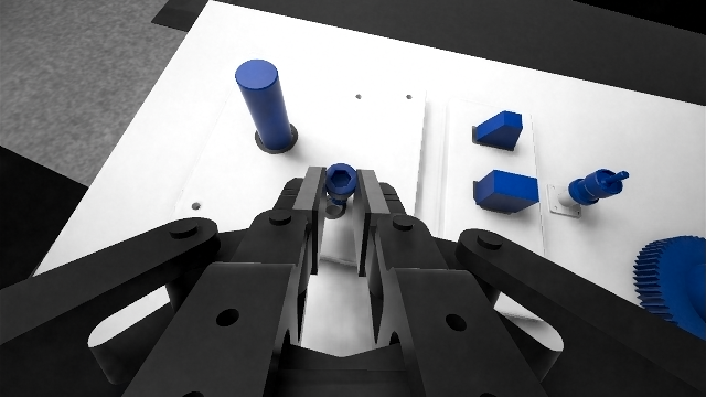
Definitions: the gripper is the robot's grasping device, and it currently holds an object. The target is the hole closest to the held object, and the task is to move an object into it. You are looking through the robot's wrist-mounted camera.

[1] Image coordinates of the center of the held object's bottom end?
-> [339, 197]
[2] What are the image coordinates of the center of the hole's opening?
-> [333, 206]
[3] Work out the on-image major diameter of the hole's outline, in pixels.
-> 19 px
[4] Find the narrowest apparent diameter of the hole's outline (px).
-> 17 px
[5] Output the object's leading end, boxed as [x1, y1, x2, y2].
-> [330, 189, 347, 205]
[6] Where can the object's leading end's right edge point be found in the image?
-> [347, 198]
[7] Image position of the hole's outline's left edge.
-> [324, 205]
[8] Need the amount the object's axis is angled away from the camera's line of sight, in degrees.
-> 15 deg
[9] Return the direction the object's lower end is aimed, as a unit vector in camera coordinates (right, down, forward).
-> [-0.07, 0.25, 0.97]
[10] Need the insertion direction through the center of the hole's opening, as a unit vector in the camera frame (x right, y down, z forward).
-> [-0.09, 0.37, 0.93]
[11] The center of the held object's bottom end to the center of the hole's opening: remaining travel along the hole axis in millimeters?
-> 1.9 mm
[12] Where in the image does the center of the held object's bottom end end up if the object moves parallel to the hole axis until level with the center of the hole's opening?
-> [339, 199]
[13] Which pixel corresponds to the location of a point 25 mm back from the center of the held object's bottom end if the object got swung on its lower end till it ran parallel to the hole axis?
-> [341, 173]
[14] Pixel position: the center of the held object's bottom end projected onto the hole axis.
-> [333, 205]
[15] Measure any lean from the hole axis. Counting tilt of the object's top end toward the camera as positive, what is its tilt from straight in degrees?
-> 7°
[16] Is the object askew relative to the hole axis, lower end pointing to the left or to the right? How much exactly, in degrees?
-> 0 deg
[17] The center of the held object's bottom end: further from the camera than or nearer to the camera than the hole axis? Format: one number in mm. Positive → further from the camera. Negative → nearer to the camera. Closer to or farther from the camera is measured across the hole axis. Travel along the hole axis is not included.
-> 4.1
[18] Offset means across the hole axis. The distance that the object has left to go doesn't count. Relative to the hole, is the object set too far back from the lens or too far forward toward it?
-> Too far back from the lens, 4.1 mm.
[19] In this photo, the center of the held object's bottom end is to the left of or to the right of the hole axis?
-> Right
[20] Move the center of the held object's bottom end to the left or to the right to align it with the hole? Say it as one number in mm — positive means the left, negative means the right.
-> 2.6
